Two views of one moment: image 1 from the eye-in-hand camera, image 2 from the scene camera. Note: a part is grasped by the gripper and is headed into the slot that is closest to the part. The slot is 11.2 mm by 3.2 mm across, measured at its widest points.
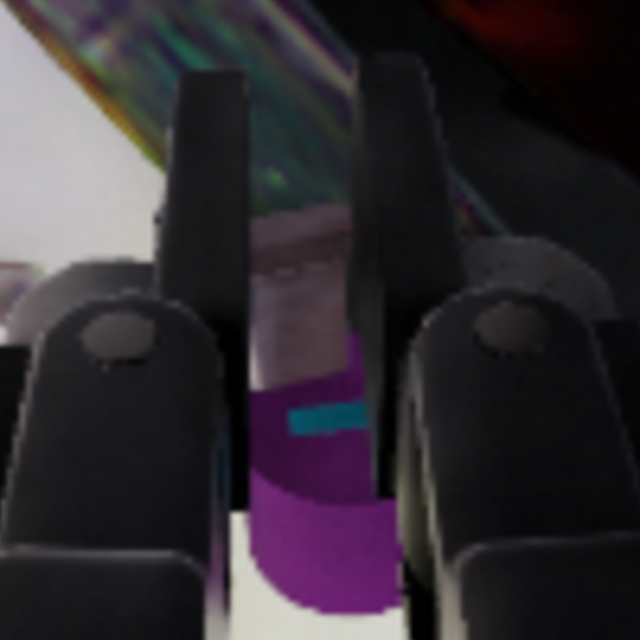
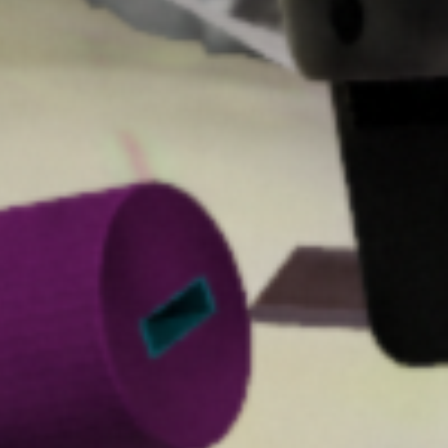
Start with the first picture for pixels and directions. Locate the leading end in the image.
[300, 377]

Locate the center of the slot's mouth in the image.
[348, 415]

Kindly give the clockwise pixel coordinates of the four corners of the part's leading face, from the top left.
[252, 383], [341, 361], [348, 371], [258, 394]

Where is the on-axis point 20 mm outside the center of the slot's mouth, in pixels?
[344, 291]

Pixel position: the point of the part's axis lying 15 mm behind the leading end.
[296, 260]

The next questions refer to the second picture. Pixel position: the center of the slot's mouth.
[177, 316]

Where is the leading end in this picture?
[273, 283]

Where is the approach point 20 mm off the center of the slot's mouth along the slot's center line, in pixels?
[366, 283]

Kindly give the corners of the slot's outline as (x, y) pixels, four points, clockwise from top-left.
[143, 322], [200, 279], [211, 311], [154, 354]

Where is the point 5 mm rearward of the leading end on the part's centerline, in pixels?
[322, 286]

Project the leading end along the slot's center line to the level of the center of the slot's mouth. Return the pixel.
[202, 296]

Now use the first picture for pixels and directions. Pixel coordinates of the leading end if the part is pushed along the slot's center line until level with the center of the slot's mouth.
[303, 422]

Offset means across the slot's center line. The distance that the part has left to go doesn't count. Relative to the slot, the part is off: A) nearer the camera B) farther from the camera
A

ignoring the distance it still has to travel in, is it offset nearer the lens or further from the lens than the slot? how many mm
nearer the lens, 0.6 mm

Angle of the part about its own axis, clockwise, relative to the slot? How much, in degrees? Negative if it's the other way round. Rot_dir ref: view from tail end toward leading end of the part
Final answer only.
-14

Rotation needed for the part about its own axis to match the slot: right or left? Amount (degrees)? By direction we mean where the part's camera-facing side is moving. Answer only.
14 degrees left

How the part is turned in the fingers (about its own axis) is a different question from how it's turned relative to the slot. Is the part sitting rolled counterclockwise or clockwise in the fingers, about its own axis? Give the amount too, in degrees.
19 degrees counterclockwise

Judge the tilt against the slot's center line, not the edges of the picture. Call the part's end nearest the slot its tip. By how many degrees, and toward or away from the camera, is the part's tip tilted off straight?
11 degrees, toward the camera.

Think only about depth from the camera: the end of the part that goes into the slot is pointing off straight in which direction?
Toward the camera

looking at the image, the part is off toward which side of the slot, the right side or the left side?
the left side

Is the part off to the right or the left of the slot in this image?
The left

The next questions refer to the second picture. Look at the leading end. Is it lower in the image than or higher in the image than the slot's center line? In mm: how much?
1.5 mm higher

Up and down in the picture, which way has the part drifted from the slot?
Up
